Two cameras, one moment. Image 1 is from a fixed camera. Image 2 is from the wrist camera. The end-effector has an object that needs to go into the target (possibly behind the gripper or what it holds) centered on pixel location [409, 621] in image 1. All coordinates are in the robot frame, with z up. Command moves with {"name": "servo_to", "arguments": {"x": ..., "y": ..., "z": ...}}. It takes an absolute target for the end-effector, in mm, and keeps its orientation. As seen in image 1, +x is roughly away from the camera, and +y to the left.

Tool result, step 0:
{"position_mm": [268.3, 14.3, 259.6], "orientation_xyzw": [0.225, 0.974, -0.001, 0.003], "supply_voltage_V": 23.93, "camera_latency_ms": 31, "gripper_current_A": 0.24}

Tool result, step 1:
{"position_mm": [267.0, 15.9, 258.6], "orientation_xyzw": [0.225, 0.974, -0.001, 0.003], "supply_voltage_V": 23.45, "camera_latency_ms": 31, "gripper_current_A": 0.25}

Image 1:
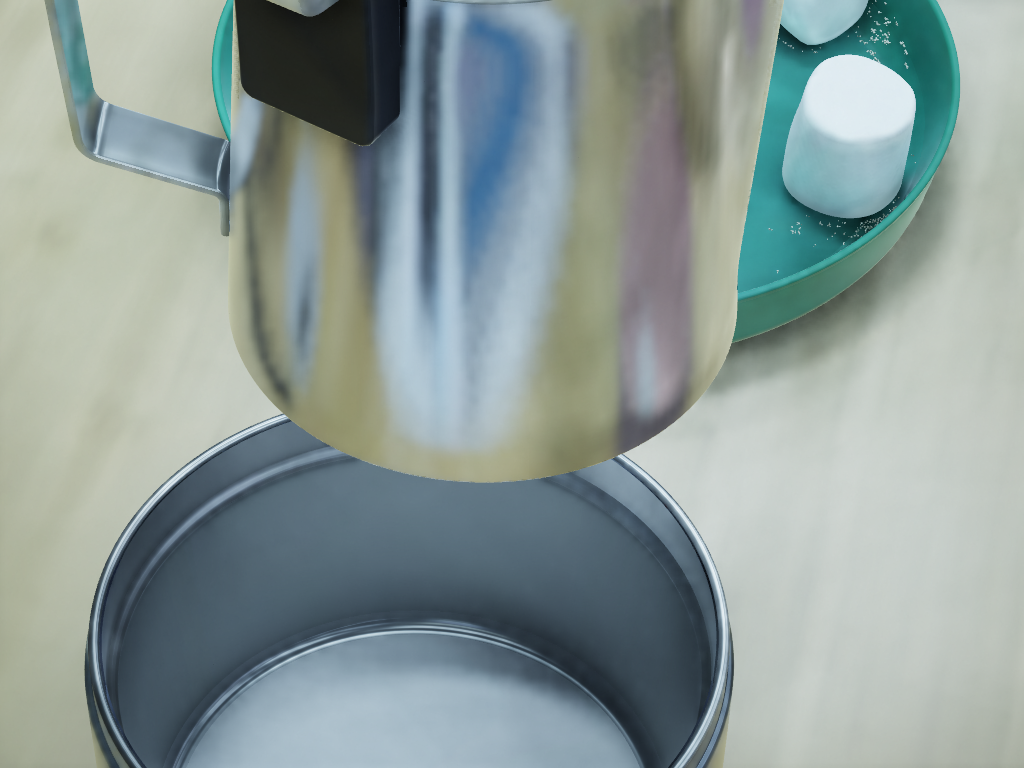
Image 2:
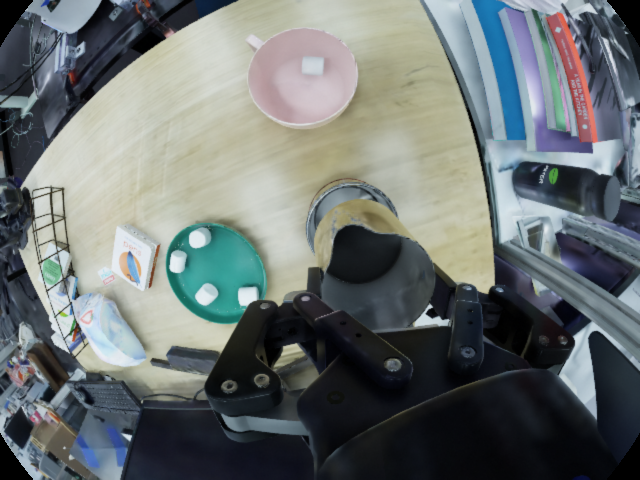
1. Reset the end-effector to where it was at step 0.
{"name": "servo_to", "arguments": {"x": 268.3, "y": 14.3, "z": 259.6}}
